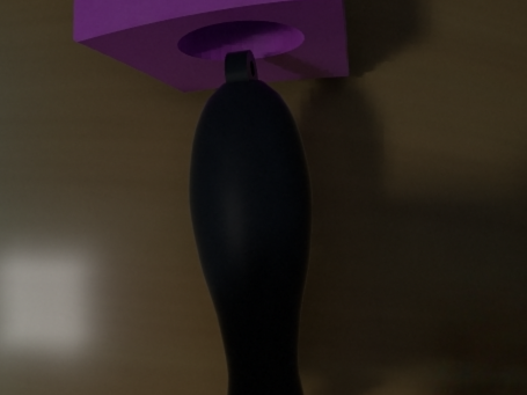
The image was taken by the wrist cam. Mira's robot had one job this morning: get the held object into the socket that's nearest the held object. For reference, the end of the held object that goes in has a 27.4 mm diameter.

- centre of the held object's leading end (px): [240, 51]
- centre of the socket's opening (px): [240, 42]
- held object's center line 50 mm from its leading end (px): [255, 263]
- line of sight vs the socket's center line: 71.4°
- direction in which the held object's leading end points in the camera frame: [-0.07, -0.97, -0.23]
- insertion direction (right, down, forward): [-0.06, -0.97, -0.21]
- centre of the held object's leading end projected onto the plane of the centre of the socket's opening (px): [239, 42]

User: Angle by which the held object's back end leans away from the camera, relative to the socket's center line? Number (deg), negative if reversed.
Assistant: 0.8

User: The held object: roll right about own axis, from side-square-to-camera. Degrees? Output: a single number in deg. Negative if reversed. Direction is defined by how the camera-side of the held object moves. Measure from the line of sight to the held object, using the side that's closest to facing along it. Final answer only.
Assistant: -12.7

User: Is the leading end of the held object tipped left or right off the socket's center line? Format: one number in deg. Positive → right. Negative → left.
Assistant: -0.4

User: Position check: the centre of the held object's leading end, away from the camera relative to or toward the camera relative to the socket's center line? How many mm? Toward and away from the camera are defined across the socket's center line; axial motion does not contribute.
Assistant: toward, 0.3 mm
